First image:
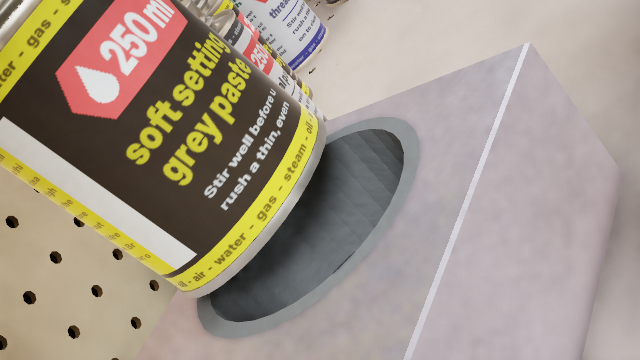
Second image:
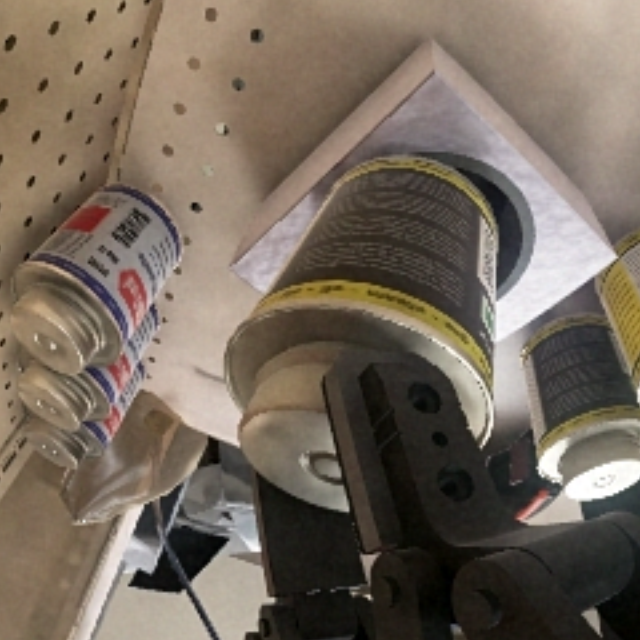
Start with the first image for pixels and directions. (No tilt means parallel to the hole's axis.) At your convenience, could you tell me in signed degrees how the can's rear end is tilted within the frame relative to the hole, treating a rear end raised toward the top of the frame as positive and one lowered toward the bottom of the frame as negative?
-7°
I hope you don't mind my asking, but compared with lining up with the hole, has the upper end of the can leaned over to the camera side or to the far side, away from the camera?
Far side
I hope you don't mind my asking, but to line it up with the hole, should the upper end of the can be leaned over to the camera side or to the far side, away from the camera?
Camera side
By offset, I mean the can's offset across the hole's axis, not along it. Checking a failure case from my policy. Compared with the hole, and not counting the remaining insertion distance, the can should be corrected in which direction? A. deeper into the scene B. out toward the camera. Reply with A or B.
B
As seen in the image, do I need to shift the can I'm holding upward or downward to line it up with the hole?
upward
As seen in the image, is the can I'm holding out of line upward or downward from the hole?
downward
